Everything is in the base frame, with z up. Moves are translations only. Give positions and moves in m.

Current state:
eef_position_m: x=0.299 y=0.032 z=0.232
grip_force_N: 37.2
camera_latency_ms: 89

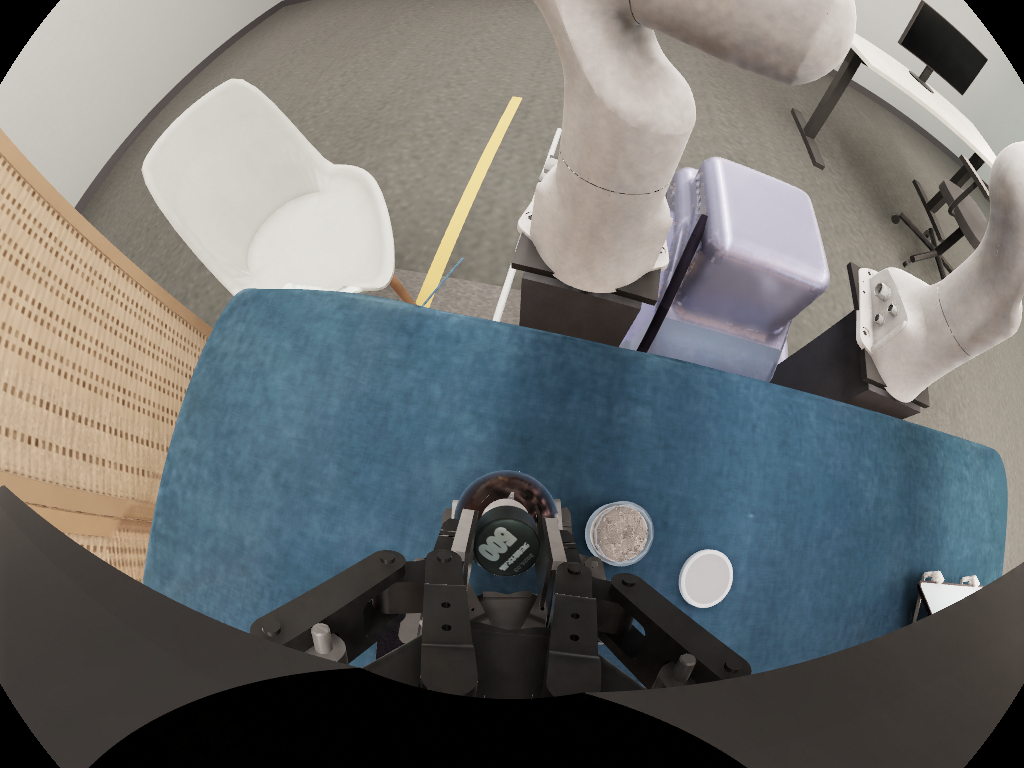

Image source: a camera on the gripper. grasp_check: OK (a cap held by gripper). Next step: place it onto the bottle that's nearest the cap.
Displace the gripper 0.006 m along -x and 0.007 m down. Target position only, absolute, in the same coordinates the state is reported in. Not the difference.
x=0.293 y=0.032 z=0.225
